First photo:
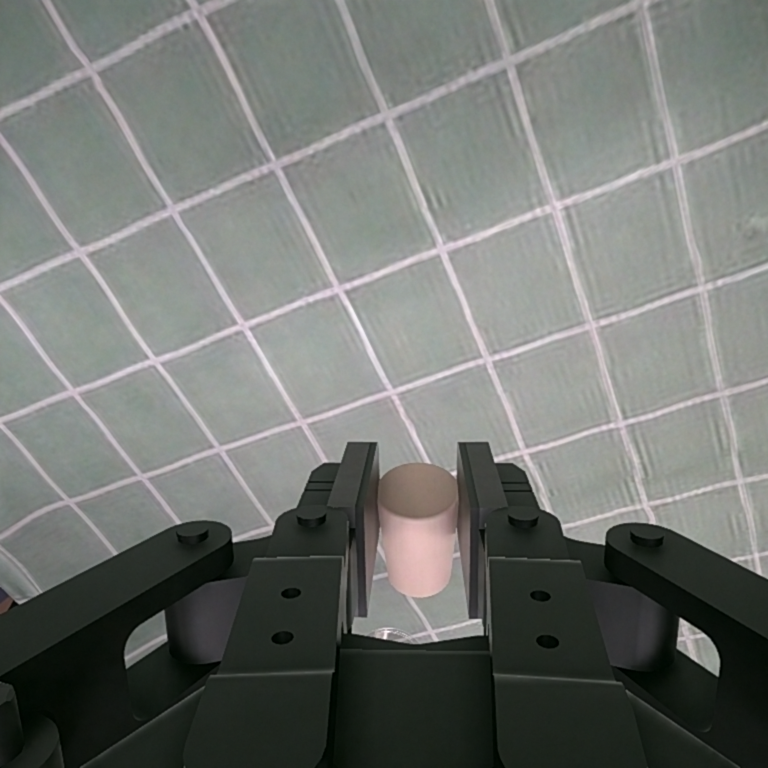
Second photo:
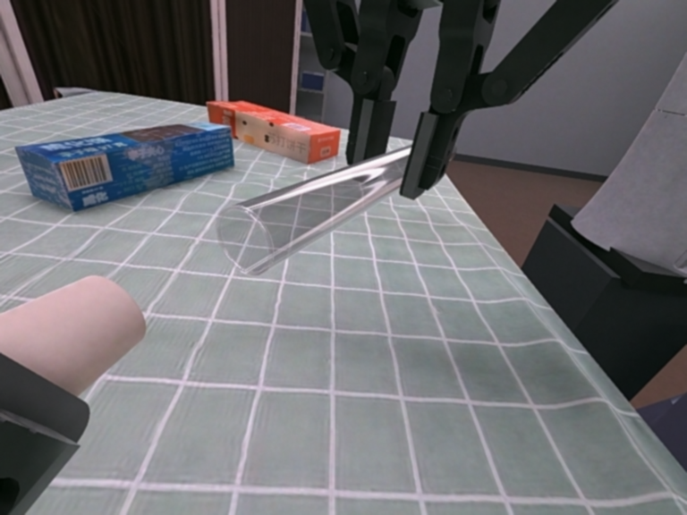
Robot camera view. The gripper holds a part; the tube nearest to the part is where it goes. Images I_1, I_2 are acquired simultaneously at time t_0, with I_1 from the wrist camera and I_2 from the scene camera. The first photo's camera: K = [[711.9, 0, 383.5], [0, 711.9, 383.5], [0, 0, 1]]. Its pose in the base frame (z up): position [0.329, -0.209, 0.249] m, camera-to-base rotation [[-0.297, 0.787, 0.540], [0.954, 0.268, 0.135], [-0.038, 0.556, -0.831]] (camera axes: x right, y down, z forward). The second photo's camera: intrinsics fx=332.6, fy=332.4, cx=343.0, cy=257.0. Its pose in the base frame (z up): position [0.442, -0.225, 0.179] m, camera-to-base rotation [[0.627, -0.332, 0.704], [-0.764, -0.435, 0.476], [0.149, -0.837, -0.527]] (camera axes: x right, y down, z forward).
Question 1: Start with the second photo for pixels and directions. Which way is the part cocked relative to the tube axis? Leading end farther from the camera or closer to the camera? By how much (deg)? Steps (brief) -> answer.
If it were straight, the part would be seen about 73° from end-on
It's seen about 64° from end-on
Its back end leans 73 - 64 = 9° closer to the camera, so its leading end points farther from the camera
Answer: Farther, 9°

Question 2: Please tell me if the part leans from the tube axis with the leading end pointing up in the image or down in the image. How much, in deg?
Up, 7°

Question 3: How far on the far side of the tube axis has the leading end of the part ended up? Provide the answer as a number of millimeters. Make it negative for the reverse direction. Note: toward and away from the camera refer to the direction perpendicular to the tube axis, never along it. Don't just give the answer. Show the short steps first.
The second photo: leading end at [115, 309], tube at [241, 242]
The first photo: leading end at [419, 573], tube at [391, 658]
Let g be the gap along the axis, d the offset away from the second photo's camera, and s the offset downward in the second photo
s ≈ 1.3 mm
In the second photo it looks 26.7 mm out along the axis: 0.79 g + 0.61 d - 0.01 s = 26.7
In the first photo it looks 1.0 mm across the axis (right is positive): 0.63 d - 0.78 s = 1.0
Solving: g = 31.3 mm, d = 3.2 mm
Answer: 3.2

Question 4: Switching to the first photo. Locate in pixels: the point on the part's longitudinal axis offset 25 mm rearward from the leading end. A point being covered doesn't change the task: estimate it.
[418, 498]

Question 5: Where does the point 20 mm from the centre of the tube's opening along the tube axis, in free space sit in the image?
[404, 611]

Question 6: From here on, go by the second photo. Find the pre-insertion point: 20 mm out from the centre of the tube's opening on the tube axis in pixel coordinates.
[171, 275]

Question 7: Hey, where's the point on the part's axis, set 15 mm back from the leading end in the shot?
[28, 364]

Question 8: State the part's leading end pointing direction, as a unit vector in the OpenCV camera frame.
[0.33, -0.44, 0.83]

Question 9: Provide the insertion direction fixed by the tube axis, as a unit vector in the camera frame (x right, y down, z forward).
[0.51, -0.38, 0.77]

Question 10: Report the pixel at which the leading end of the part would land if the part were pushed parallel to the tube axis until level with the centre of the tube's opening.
[237, 250]

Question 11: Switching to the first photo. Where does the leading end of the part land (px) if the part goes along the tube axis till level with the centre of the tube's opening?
[398, 649]

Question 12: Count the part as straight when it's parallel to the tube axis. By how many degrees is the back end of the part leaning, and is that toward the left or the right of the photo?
11°, toward the left.

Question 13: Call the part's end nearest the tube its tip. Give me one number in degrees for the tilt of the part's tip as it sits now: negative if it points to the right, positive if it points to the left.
-11°
